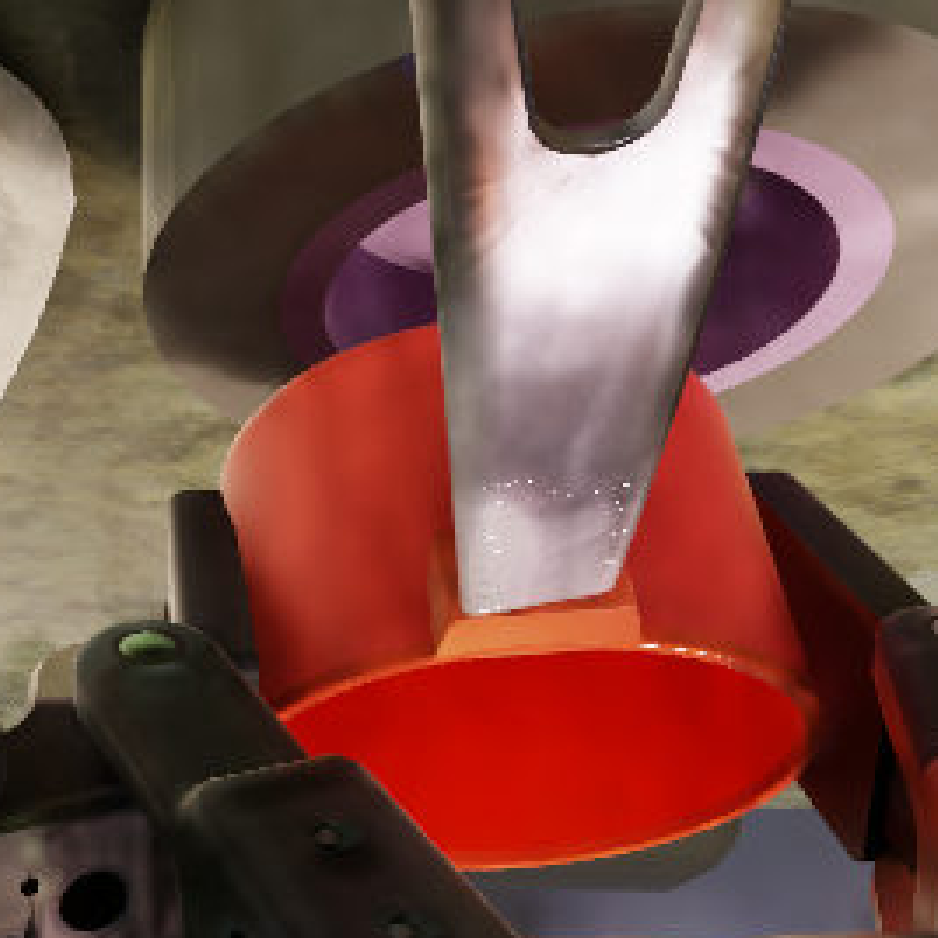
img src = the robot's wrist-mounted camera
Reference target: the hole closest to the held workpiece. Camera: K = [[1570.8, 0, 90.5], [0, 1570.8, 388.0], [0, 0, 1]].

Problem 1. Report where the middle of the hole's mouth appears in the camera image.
(572, 297)
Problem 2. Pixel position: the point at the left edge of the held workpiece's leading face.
(235, 485)
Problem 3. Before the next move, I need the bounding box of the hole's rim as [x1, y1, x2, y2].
[324, 150, 840, 409]
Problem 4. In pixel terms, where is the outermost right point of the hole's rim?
(839, 262)
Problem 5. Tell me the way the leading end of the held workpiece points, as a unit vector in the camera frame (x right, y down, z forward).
[0.00, -0.81, 0.59]
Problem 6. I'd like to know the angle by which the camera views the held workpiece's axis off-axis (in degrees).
57°
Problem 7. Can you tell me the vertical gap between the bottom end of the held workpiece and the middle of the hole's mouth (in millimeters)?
16.8 mm
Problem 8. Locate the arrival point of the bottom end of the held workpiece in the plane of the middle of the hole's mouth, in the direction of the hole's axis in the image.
(448, 311)
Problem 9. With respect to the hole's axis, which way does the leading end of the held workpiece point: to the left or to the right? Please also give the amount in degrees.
left, 3°
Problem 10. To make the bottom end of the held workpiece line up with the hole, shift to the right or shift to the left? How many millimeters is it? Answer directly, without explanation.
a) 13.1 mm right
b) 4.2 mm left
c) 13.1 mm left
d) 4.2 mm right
a
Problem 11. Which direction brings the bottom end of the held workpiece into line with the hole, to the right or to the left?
right
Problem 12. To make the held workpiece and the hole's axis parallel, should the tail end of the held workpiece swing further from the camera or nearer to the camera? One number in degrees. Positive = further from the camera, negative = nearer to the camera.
8
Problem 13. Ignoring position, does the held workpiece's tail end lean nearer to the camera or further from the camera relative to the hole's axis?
nearer
